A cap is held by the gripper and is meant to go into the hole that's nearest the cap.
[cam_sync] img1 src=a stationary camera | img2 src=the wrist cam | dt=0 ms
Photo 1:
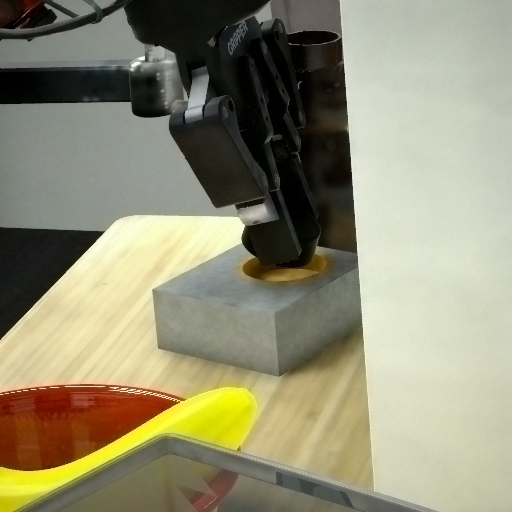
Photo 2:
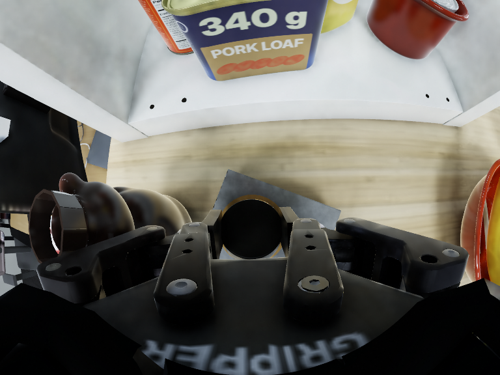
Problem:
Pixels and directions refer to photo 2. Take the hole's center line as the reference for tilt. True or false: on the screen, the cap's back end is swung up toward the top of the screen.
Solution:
True
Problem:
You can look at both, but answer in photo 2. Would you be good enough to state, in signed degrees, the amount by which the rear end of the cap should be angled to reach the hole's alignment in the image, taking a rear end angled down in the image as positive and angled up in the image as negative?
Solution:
+22°
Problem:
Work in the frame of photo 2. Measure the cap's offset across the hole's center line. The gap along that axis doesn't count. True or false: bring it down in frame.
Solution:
False
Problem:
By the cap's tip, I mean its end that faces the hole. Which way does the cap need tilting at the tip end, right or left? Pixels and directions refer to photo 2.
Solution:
Right
